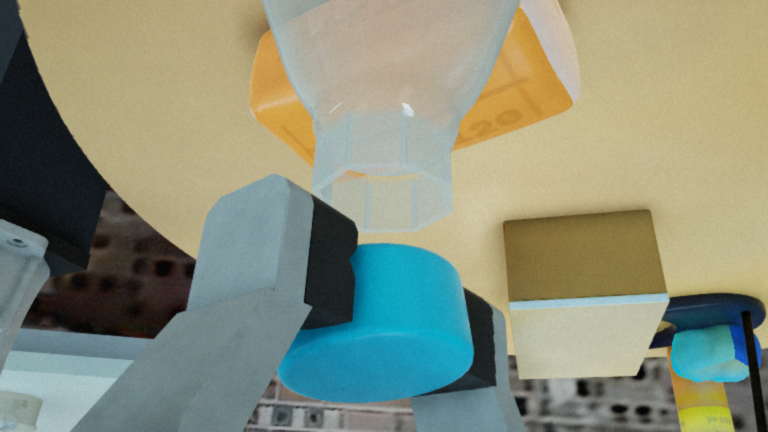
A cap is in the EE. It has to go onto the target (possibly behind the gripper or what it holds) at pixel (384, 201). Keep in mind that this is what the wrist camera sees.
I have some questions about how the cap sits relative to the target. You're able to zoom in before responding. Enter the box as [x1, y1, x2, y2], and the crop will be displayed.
[210, 72, 570, 432]
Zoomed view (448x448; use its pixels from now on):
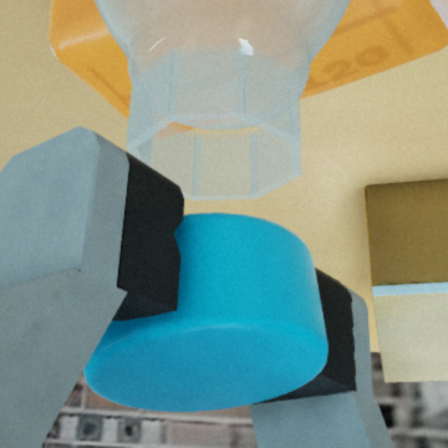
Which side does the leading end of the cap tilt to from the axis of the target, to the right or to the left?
left
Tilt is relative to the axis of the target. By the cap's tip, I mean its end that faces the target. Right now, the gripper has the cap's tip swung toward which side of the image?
Left
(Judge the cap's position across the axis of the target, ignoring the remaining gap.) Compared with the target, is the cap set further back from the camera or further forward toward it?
Further back
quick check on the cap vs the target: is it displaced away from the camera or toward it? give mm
away from the camera, 3.5 mm
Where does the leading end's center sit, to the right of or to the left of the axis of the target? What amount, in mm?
1.9 mm left
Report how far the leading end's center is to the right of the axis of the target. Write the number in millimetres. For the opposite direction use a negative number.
-1.9
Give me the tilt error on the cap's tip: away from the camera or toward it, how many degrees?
Away from the camera, 5°
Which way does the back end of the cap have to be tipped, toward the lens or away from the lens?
Away from the lens
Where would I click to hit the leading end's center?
[198, 269]
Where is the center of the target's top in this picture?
[216, 160]
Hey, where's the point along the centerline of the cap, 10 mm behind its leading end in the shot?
[204, 338]
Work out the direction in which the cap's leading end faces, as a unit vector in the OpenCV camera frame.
[-0.09, -0.83, 0.56]
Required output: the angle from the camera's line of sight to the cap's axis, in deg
63
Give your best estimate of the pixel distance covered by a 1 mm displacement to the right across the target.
7.1
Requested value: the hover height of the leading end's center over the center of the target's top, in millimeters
15.1
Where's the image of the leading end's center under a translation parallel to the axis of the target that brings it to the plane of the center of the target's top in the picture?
[202, 172]
